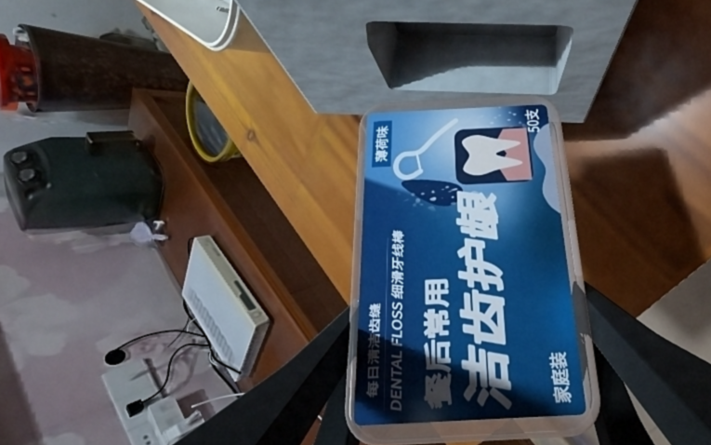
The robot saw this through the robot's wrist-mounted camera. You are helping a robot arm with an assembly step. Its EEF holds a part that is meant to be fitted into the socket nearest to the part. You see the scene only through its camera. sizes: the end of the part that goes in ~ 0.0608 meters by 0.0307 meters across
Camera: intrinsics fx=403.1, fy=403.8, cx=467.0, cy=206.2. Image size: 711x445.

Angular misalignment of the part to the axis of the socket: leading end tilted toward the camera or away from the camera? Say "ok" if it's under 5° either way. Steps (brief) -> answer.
If it were straight, the part would be seen about 59° from end-on
It's seen about 58° from end-on
Its back end leans 59 - 58 = 1° toward the camera, so its leading end points away from the camera
=> ok
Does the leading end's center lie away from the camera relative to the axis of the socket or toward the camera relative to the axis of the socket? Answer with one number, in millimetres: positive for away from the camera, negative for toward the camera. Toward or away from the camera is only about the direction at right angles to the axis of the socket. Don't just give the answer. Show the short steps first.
Leading end at [459, 122], socket at [468, 61]
Gap along the axis ≈ 18.2 mm
Pushed straight in, it lands at [463, 75]
Its miss has a component of 14.3 px away from the camera
Scale that way ≈ 1.93 px/mm
Offset = 14.3 / 1.93 = 7.4 mm
=> 7.4
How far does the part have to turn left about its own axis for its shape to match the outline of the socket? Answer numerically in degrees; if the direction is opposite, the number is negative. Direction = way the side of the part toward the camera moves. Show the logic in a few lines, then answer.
Across its leading end, its midline runs from [381, 126] to [536, 117]
Matched to the socket, that would run from [381, 127] to [536, 116]
So it's rolled about 1° right
=> 1
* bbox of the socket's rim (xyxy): [359, 20, 576, 94]
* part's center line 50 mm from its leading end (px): [467, 273]
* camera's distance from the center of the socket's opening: 14.0 cm
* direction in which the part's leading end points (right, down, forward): [-0.06, -0.94, 0.34]
